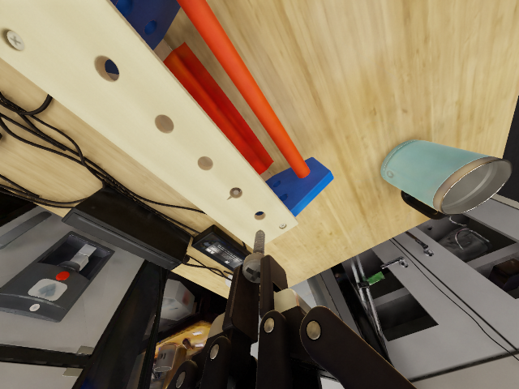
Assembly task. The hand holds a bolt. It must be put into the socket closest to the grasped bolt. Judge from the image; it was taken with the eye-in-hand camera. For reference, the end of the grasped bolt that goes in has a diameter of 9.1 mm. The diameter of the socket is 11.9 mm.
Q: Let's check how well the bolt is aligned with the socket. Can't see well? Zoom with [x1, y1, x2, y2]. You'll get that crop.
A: [210, 180, 310, 280]
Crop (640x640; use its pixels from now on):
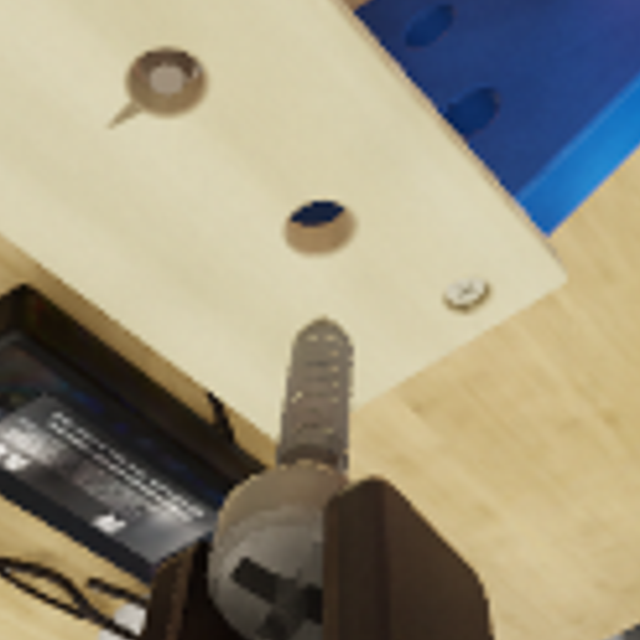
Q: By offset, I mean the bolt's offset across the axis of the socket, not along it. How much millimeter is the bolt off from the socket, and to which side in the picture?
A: 2.5 mm to the left
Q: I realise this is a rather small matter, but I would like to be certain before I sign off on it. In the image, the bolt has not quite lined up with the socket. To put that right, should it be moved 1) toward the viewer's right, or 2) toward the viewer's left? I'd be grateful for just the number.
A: 1
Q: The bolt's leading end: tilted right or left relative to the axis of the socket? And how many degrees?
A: right, 8°
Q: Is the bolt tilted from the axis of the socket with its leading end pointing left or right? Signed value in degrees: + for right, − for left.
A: 8
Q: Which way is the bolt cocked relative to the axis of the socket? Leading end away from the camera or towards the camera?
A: away
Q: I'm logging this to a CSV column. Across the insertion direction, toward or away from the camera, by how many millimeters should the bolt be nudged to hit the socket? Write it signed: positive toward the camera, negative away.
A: -3.7
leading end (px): [324, 332]
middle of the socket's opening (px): [320, 229]
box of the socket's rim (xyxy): [285, 202, 354, 255]
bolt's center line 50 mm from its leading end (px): [298, 595]
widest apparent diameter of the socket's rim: 69 px
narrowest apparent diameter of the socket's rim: 53 px
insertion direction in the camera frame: [-0.13, -0.53, 0.84]
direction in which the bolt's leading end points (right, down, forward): [0.06, -0.32, 0.95]
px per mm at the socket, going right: 5.7
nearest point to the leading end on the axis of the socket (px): [343, 346]
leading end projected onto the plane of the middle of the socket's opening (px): [303, 216]
